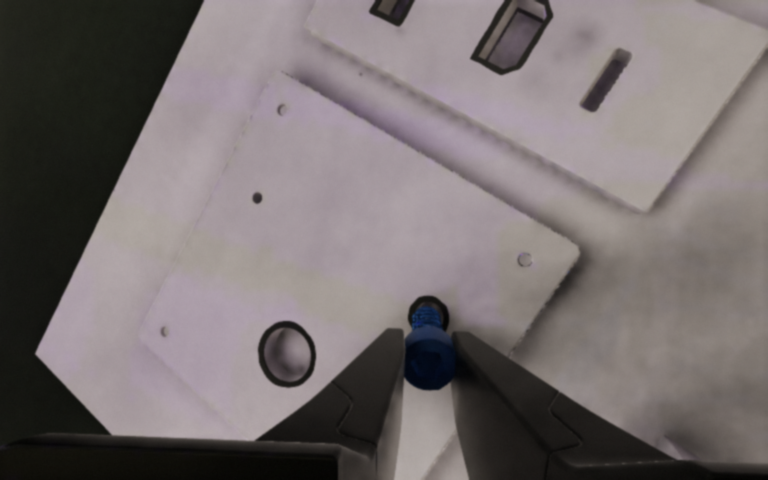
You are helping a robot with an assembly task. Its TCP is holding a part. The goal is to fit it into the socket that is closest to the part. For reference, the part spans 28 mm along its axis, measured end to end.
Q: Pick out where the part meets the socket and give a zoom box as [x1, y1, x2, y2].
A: [360, 280, 460, 380]
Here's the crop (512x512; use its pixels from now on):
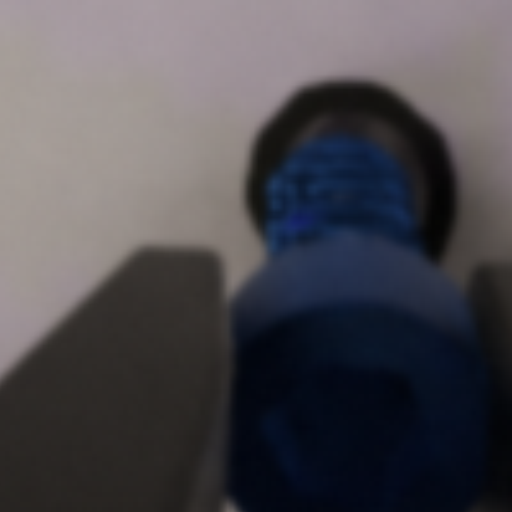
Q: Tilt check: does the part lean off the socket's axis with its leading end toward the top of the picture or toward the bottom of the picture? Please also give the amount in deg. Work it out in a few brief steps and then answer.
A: Leading end at [340, 201]
20 mm back along its center line: [349, 359]
If it were straight, that would be at [247, 269]
The difference has a component of 87.8 px toward the bottom of the picture
At about 21.13 px/mm, that's 87.8 / 21.13 = 4.2 mm
Its back end leans asin(4.2 / 20) = 12° that way, so its leading end points toward the top of the picture
So: Up, 12°
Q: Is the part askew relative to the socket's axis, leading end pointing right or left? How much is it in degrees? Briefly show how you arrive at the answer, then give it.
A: Leading end at [340, 201]
20 mm back along its center line: [349, 359]
If it were straight, that would be at [247, 269]
The difference has a component of 97.6 px right
At about 20.58 px/mm, that's 97.6 / 20.58 = 4.7 mm
Its back end leans asin(4.7 / 20) = 14° that way, so its leading end points left
So: Left, 14°
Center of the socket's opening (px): [349, 191]
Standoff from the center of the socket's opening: 2.0 mm
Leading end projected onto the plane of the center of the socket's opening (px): [348, 195]
